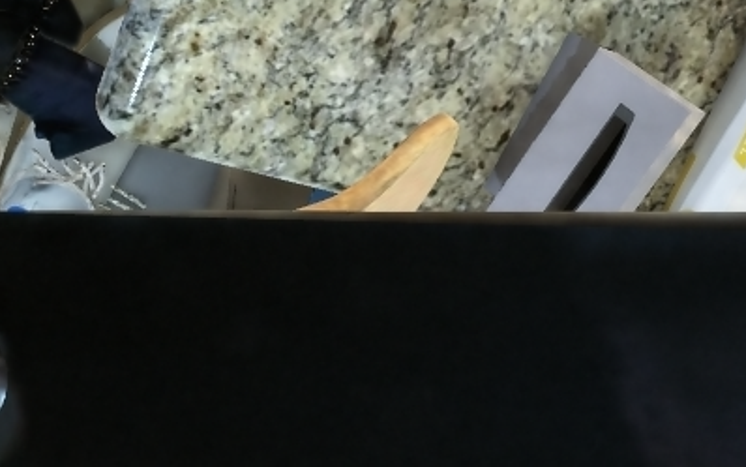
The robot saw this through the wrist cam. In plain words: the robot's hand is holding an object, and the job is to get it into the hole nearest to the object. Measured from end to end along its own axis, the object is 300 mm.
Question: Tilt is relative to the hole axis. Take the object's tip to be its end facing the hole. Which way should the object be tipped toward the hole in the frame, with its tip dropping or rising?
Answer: dropping
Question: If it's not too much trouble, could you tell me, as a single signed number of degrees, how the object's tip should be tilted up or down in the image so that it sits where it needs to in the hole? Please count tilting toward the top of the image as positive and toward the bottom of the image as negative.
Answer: -2°
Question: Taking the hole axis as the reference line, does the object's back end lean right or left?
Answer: Right
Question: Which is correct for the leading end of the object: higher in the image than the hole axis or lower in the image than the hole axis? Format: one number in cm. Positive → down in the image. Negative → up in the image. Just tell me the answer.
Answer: 0.11
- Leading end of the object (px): [420, 193]
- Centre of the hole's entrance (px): [586, 174]
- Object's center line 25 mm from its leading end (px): [402, 199]
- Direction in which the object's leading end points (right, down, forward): [0.30, 0.05, 0.95]
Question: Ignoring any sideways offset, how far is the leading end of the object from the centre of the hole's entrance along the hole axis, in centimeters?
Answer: Can't tell exactly when looking along the axis: probably 16.70 to 22.50 cm. A side view would settle it.
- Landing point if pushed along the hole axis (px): [586, 177]
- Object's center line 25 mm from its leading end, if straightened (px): [388, 196]
